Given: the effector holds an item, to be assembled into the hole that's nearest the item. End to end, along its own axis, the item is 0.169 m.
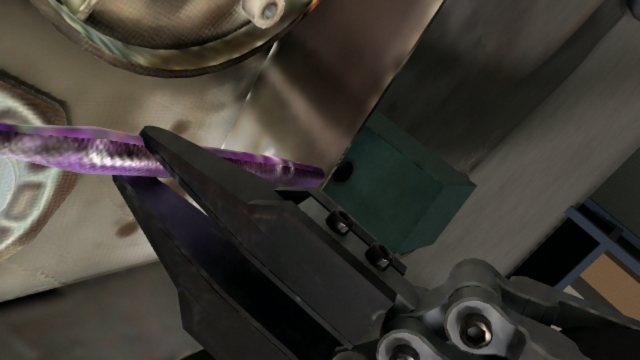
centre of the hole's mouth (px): [342, 172]
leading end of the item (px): [321, 178]
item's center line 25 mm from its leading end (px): [284, 174]
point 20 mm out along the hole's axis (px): [314, 171]

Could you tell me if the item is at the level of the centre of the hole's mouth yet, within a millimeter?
no
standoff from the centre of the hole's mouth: 18.9 mm
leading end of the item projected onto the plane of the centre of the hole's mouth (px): [348, 179]

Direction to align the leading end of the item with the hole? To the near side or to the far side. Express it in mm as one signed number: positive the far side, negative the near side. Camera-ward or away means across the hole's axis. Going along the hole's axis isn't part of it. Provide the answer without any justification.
2.4

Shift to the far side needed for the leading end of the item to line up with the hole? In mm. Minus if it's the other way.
2.4

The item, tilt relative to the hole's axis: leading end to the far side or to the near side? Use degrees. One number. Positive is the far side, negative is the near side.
5

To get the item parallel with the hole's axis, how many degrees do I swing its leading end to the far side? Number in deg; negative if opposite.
-5
